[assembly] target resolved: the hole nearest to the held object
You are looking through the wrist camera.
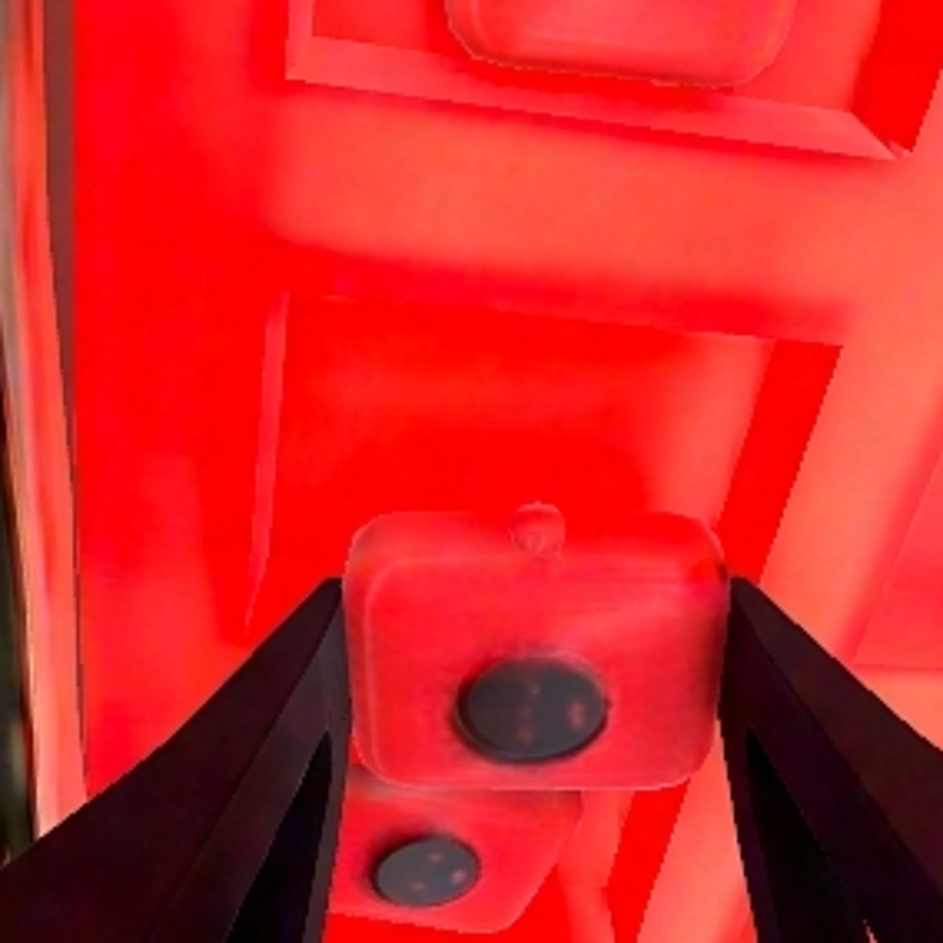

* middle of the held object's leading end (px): (534, 624)
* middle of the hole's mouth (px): (530, 497)
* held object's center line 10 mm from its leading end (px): (535, 699)
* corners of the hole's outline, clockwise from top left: (267, 286), (844, 343), (731, 659), (241, 639)
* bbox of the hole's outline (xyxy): [241, 286, 844, 659]
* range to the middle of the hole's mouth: 11.1 cm
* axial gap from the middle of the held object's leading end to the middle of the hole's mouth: 5.0 mm
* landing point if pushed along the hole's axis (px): (529, 590)
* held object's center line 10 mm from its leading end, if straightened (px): (544, 702)
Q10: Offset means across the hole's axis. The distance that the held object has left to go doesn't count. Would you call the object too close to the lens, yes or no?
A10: No
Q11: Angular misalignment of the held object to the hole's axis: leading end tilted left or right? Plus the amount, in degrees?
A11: 5 degrees right
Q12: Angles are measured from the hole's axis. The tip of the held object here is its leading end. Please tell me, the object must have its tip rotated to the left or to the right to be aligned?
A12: To the left.
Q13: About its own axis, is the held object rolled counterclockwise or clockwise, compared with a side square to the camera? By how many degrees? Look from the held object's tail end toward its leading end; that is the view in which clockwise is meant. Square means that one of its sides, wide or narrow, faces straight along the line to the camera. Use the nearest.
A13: 2 degrees clockwise
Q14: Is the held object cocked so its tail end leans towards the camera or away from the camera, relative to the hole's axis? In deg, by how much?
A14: 3 degrees towards
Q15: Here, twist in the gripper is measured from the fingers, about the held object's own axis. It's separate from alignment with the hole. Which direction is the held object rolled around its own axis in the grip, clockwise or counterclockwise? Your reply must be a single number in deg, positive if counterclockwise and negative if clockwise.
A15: -1
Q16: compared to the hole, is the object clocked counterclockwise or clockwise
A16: counterclockwise
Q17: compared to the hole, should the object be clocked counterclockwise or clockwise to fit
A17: clockwise
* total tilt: 6 degrees
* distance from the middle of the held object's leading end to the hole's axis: 14.2 mm
